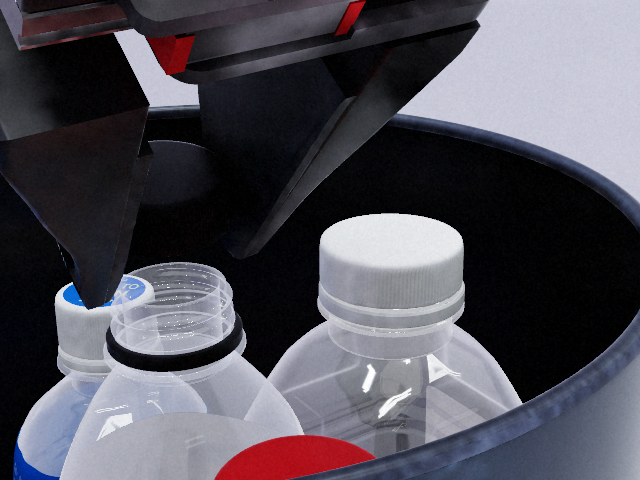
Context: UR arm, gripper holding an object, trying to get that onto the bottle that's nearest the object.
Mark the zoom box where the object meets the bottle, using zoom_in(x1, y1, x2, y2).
zoom_in(20, 140, 230, 350)
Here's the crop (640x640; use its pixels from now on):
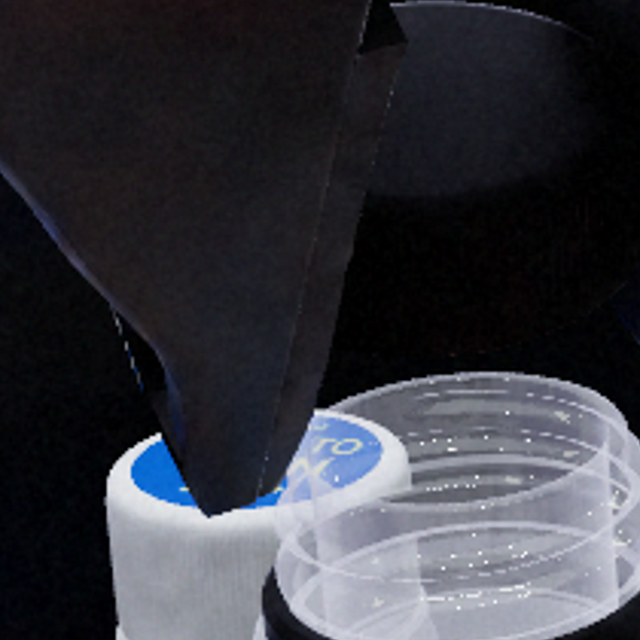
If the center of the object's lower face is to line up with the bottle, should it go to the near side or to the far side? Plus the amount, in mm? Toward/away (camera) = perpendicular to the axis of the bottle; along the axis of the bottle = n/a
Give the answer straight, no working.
0 mm
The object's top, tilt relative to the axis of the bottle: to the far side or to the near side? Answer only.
Near side
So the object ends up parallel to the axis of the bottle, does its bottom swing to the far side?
No
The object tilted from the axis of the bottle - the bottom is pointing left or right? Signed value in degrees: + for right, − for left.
-1
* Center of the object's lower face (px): [432, 237]
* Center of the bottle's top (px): [458, 436]
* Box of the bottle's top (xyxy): [285, 370, 626, 511]
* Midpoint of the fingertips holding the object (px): [387, 266]
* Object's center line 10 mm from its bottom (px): [425, 114]
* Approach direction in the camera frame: [0.02, 0.93, 0.37]
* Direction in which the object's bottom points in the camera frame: [-0.05, 0.83, 0.56]
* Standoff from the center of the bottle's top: 16 mm
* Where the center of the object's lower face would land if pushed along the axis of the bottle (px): [451, 438]
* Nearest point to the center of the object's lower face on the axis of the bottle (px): [440, 235]
